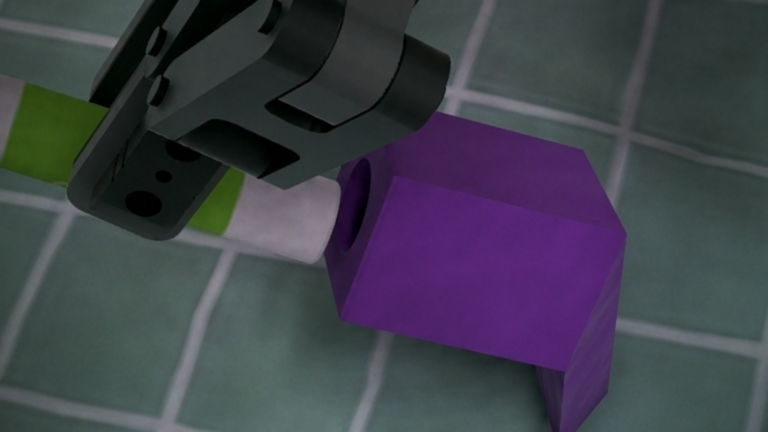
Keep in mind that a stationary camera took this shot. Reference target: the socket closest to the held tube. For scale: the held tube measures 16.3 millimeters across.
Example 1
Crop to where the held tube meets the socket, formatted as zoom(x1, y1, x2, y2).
zoom(160, 130, 390, 360)
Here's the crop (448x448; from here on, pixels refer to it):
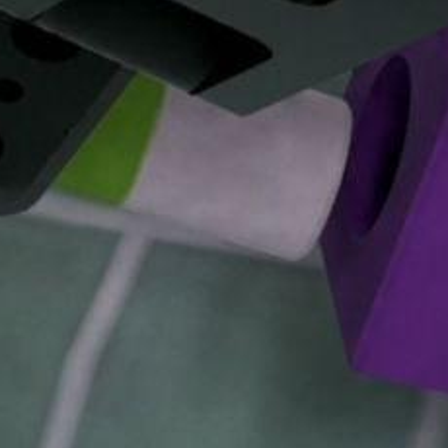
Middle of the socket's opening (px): [376, 147]
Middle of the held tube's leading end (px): [324, 182]
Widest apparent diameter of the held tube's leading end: 168 px
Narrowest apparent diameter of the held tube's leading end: 34 px
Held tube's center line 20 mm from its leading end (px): [129, 120]
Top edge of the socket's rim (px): [399, 54]
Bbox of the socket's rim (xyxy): [344, 55, 410, 239]
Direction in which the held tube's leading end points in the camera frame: [0.93, 0.29, 0.23]
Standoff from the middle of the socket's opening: 3 mm
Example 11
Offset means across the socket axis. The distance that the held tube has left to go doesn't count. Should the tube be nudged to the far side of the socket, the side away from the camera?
No
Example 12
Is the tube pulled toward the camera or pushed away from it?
pushed
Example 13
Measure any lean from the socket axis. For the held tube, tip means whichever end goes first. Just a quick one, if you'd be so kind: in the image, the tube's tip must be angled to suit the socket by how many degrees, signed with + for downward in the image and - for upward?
-3.8°
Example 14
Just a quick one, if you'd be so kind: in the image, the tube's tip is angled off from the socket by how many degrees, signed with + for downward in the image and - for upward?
+3.8°
